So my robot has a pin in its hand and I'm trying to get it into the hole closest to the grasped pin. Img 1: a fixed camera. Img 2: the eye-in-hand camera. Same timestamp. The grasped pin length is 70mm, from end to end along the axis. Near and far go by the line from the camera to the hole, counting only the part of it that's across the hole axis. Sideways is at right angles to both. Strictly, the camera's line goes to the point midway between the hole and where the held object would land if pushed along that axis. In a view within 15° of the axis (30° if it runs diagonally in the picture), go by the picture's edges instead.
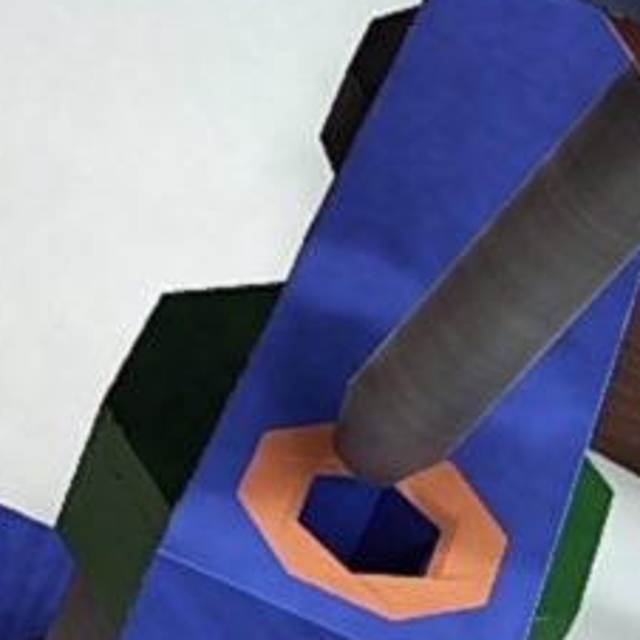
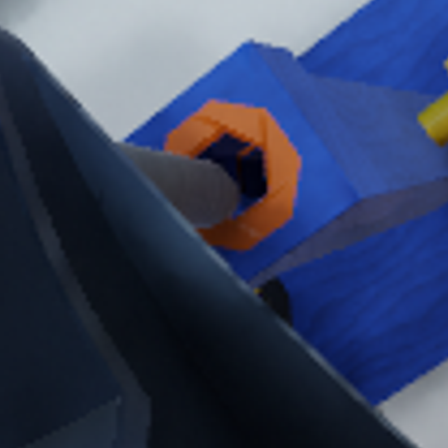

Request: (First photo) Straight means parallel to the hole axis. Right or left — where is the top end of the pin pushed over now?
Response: It is pushed over to the right.

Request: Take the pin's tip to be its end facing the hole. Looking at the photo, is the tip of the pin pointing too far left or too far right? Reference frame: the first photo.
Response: It's pointing too far left.

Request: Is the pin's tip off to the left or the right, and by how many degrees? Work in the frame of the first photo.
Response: The left, 15°

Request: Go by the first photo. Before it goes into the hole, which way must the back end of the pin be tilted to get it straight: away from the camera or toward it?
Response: The back end must be tilted 7° toward the camera.

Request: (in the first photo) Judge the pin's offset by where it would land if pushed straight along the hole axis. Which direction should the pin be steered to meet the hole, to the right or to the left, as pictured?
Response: It should be steered to the right.

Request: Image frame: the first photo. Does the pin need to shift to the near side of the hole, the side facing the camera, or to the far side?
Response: near
